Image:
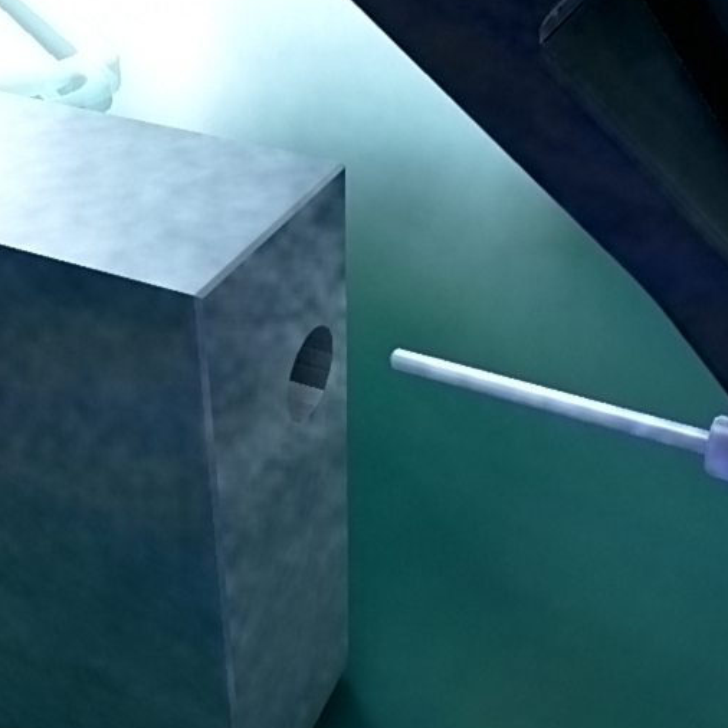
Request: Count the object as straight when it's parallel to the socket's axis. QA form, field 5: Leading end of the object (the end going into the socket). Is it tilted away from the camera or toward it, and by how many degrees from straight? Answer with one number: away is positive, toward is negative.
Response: 8°
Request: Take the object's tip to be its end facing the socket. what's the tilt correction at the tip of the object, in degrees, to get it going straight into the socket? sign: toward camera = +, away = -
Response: +8°
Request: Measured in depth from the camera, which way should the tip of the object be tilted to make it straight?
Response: Toward the camera
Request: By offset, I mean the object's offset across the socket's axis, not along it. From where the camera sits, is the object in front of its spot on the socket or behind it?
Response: in front
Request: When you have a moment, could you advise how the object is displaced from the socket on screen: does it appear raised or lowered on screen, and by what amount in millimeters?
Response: Raised, 4 mm
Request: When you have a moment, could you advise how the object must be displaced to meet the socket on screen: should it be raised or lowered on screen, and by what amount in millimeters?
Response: Lowered, 4 mm
